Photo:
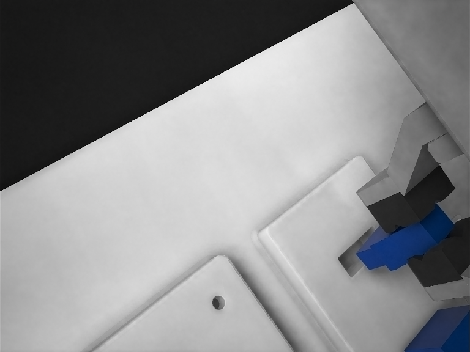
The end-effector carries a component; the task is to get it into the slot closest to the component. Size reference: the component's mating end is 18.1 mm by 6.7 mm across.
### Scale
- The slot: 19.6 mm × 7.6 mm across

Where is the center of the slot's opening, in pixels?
[362, 251]
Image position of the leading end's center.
[377, 243]
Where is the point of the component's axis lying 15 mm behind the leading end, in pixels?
[409, 232]
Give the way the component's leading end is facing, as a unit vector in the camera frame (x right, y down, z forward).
[-0.41, 0.33, 0.85]
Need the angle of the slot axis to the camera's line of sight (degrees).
39
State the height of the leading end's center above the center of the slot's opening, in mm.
6.3
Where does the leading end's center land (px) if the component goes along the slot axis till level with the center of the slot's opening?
[365, 247]
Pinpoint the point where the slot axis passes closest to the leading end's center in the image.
[375, 246]
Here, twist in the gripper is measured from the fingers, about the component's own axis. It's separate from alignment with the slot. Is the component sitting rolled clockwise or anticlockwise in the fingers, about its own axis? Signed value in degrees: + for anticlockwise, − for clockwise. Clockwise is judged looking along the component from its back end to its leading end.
6
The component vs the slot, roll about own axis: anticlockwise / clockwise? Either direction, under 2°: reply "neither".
anticlockwise
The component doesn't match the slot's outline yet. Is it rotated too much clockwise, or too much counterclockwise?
It's rotated too much counterclockwise.
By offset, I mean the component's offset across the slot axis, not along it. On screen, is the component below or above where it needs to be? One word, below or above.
above
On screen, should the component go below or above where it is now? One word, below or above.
below
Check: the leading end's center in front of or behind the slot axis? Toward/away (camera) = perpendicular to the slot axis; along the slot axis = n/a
behind
